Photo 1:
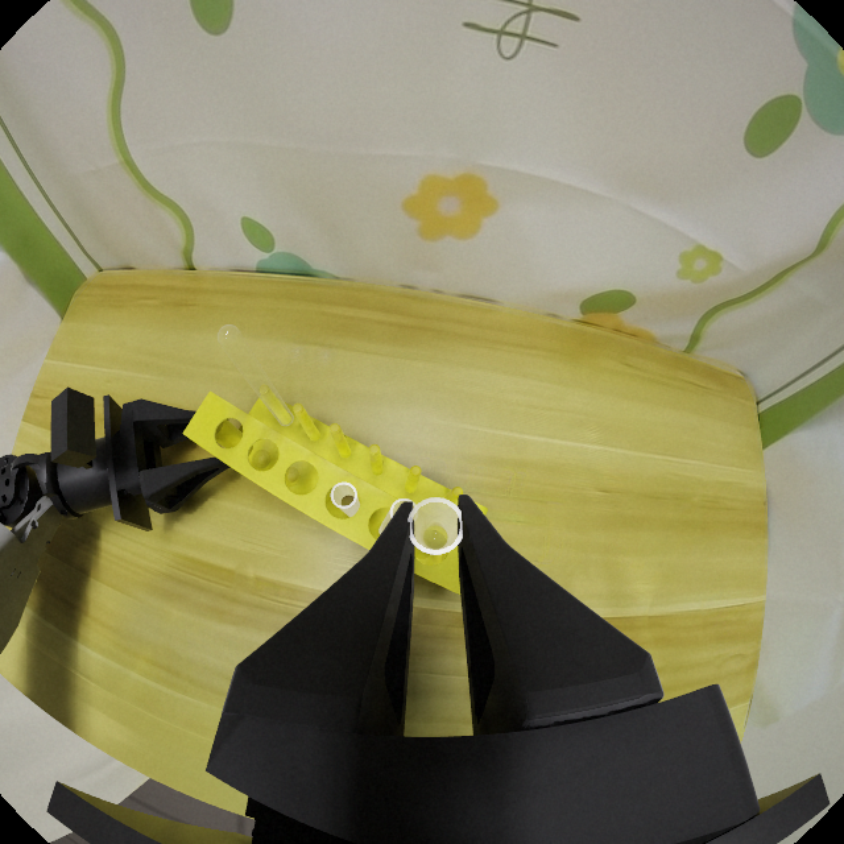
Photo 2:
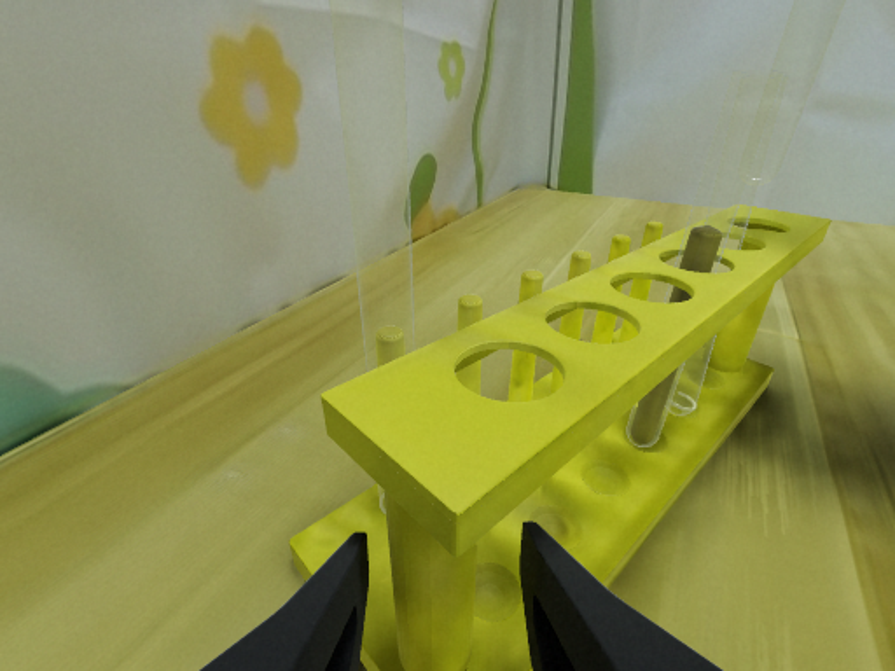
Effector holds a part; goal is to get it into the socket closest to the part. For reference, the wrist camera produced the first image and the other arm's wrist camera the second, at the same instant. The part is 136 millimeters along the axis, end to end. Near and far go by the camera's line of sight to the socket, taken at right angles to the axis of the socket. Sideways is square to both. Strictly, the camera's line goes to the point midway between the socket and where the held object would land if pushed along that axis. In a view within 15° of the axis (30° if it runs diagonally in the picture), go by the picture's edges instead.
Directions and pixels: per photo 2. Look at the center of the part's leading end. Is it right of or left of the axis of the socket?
Left
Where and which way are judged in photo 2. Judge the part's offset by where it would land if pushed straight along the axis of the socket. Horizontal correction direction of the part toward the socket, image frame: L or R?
R
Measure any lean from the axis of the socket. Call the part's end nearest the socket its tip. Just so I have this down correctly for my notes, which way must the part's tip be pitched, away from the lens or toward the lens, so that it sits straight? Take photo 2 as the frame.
Toward
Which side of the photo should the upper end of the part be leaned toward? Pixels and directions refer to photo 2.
The left.
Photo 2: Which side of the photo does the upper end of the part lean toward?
The right.
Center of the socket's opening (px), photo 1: (431,547)
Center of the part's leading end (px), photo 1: (435,537)
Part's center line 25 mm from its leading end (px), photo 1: (435,536)
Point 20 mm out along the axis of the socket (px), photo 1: (434,547)
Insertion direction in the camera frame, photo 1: [-0.08, 0.32, 0.94]
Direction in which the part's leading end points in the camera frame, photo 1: [0.03, 0.31, 0.95]
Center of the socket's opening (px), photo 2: (758,224)
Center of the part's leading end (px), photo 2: (752,185)
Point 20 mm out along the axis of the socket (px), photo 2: (775,174)
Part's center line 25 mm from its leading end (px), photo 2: (776,118)
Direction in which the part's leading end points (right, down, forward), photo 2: [0.03, 0.81, 0.58]
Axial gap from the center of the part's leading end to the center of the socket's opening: 15 mm
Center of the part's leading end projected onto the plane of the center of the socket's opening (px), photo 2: (740,222)
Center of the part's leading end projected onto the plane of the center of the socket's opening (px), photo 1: (432,538)
